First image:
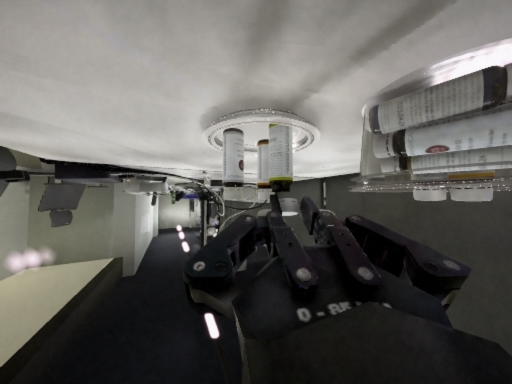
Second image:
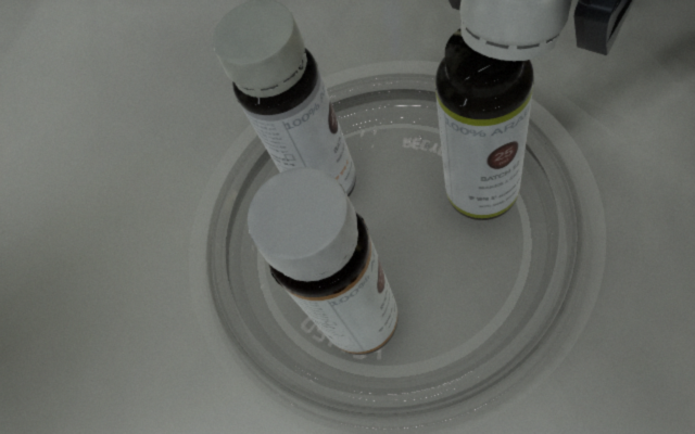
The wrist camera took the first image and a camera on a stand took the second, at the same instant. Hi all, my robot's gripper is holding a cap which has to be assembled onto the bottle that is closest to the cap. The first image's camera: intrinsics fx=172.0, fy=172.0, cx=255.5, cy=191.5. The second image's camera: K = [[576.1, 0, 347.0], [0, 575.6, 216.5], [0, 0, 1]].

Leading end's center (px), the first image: (286, 200)
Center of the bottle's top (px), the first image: (280, 191)
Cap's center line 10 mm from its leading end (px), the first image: (287, 210)
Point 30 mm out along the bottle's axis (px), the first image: (280, 221)
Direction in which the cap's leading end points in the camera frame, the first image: [0.01, -0.95, 0.31]
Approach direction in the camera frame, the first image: [0.00, -1.00, 0.03]
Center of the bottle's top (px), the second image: (484, 49)
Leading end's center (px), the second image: (509, 33)
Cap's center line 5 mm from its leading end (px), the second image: (513, 12)
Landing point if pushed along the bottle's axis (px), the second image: (507, 61)
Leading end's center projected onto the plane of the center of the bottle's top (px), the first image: (286, 191)
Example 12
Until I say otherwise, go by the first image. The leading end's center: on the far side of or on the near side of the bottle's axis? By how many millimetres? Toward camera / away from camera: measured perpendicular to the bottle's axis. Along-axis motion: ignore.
Far side, 1.9 mm
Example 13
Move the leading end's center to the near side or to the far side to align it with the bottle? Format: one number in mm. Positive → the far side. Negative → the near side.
-1.9
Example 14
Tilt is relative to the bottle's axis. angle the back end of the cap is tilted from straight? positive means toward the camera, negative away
+16°
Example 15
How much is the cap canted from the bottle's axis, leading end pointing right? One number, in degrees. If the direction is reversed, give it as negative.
-2
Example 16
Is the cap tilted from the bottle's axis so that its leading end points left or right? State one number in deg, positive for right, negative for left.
-2
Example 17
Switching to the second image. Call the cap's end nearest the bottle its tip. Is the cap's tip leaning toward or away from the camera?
It's leaning toward the camera.
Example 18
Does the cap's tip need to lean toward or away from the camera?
It needs to lean away from the camera.
